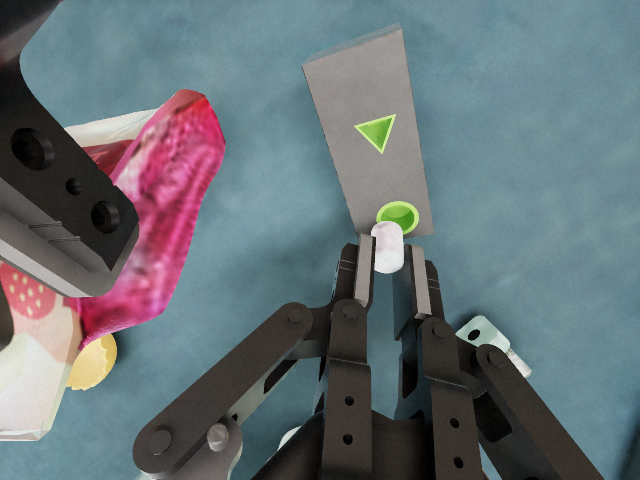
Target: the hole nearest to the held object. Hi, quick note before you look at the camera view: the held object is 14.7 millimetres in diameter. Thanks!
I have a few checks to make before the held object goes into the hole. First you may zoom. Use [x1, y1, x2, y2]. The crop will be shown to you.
[320, 190, 420, 290]
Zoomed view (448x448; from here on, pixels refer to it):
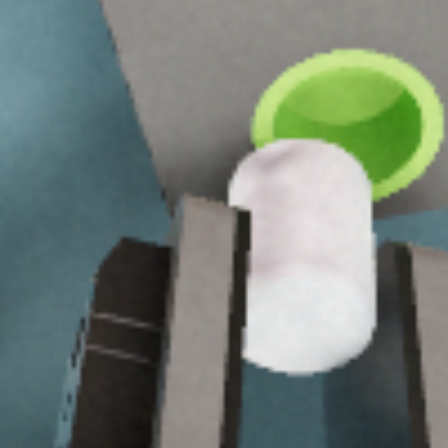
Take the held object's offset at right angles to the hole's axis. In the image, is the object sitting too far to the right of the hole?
No
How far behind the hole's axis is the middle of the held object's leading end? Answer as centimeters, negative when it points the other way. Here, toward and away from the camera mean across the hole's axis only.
0.6
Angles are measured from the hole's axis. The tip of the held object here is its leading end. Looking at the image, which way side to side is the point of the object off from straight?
Right
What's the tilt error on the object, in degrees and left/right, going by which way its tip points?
2° right
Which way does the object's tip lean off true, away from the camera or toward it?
Toward
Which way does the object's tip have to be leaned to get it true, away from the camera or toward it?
Away
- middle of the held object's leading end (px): (299, 186)
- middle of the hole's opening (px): (346, 130)
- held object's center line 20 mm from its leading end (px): (297, 319)
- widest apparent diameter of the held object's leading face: 140 px
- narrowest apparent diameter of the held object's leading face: 104 px
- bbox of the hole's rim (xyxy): [271, 67, 423, 189]
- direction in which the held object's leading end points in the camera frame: [0.16, -0.67, 0.73]
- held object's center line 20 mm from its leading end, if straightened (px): (305, 309)
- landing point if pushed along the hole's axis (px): (299, 175)
